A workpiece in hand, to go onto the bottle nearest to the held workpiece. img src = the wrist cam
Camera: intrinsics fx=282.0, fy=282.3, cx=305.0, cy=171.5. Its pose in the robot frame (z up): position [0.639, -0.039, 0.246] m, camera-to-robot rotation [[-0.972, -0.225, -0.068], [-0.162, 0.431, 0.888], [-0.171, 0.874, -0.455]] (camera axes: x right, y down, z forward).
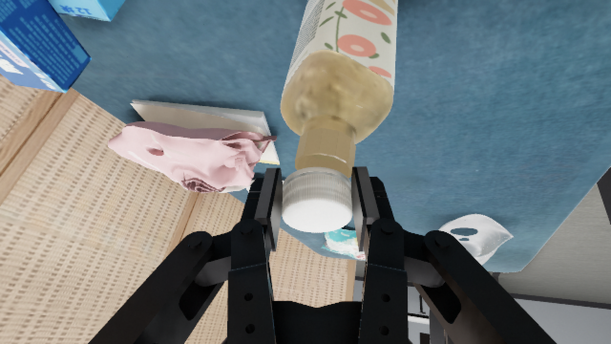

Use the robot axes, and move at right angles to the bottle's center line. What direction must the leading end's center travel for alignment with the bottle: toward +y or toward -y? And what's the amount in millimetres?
7.3 mm -y
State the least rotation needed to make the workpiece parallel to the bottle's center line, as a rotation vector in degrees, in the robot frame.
[-11, 7, 0]
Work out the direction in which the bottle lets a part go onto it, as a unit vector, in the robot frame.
[0.00, 0.00, -1.00]
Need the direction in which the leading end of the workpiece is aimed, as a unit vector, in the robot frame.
[0.12, 0.19, -0.97]
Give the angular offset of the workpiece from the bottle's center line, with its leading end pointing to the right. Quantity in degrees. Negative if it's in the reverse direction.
-9
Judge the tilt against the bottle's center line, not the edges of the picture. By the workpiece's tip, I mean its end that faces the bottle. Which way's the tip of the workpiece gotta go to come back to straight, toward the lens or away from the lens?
Toward
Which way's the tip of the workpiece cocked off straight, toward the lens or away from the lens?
Away
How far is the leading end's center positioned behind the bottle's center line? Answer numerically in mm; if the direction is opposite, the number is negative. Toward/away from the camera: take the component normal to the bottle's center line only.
7.2
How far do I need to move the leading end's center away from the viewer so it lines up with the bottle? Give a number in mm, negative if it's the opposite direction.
-7.2
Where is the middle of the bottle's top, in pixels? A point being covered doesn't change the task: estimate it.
[323, 168]
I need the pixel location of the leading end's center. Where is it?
[316, 187]
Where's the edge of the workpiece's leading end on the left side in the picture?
[282, 186]
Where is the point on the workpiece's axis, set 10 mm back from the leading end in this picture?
[316, 203]
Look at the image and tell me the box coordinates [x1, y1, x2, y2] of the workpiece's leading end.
[282, 166, 351, 205]
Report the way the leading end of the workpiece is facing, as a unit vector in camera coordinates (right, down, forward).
[0.02, -0.79, 0.61]
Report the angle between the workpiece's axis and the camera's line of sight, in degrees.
56
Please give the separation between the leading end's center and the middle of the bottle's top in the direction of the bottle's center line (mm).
8.6
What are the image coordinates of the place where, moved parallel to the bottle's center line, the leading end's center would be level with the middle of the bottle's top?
[319, 174]
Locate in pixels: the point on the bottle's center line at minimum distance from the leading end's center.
[321, 183]
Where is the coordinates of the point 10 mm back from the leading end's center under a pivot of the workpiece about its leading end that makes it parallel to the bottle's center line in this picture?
[313, 204]
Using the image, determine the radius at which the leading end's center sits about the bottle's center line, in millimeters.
7.4
